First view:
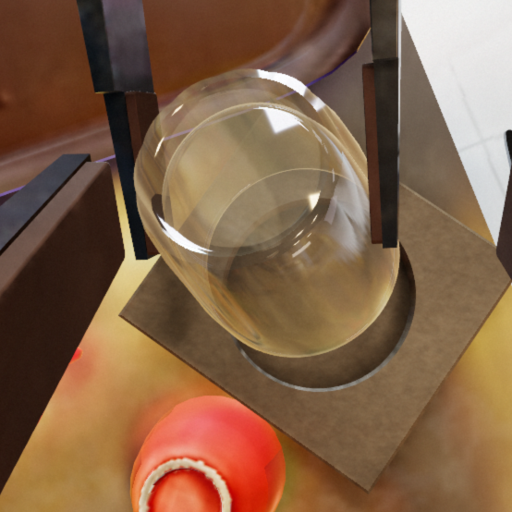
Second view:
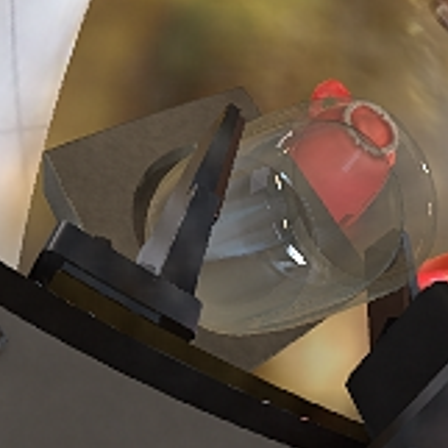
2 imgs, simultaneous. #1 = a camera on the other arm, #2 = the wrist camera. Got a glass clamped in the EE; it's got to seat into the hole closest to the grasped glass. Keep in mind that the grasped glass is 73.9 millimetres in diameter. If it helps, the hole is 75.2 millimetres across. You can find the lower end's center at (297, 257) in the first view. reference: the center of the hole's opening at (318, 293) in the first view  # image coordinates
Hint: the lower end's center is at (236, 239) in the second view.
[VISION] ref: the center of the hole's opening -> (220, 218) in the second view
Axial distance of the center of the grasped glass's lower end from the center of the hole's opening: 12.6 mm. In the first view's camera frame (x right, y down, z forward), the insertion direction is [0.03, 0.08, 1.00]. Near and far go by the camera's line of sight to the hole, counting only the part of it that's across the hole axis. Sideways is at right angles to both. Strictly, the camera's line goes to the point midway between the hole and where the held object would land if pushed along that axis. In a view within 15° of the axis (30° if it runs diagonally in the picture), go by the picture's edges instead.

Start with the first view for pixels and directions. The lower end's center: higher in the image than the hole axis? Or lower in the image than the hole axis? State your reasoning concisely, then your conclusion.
Lower end at (297, 257), hole at (318, 293)
Gap along the axis ≈ 12.6 mm
Pushed straight in, it lands at (298, 261)
Its miss has a component of 32.0 px up in the image
Scale that way ≈ 2.56 px/mm
Offset = 32.0 / 2.56 = 12.5 mm
Final answer: higher
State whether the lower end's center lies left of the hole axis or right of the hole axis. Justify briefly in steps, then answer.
Lower end at (297, 257), hole at (318, 293)
Gap along the axis ≈ 12.6 mm
Pushed straight in, it lands at (298, 261)
Its miss has a component of 20.0 px left
Scale that way ≈ 2.58 px/mm
Offset = 20.0 / 2.58 = 7.8 mm
Final answer: left
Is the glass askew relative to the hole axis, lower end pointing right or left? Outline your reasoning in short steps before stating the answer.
Lower end at (297, 257)
50 mm back along its center line: (263, 208)
If it were straight, that would be at (296, 236)
The difference has a component of 32.5 px left
At about 3.47 px/mm, that's 32.5 / 3.47 = 9.4 mm
Its rear end leans asin(9.4 / 50) = 11° that way, so its lower end points right
Final answer: right
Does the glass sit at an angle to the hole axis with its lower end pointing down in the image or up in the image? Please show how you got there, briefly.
Lower end at (297, 257)
50 mm back along its center line: (263, 208)
If it were straight, that would be at (296, 236)
The difference has a component of 29.5 px up in the image
At about 3.43 px/mm, that's 29.5 / 3.43 = 8.6 mm
Its rear end leans asin(8.6 / 50) = 10° that way, so its lower end points down in the image
Final answer: down
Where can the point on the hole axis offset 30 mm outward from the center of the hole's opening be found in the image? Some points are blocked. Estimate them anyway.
(320, 288)
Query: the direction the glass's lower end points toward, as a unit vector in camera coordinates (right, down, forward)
[0.22, 0.25, 0.94]
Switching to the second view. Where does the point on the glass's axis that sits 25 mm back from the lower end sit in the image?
(267, 227)
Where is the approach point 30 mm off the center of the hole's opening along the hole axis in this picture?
(245, 184)
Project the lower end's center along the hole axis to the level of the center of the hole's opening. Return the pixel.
(226, 251)
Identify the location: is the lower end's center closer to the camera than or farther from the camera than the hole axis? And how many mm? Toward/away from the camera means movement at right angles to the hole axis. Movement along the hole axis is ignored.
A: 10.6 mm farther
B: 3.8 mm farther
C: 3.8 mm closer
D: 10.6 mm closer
D
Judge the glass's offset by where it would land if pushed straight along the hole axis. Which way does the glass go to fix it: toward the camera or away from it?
Away from the camera, 10.6 mm.
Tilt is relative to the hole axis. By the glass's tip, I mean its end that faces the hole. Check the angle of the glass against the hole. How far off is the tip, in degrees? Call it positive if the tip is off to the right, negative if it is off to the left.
-13°
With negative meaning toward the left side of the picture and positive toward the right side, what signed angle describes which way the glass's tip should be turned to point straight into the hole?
+13°
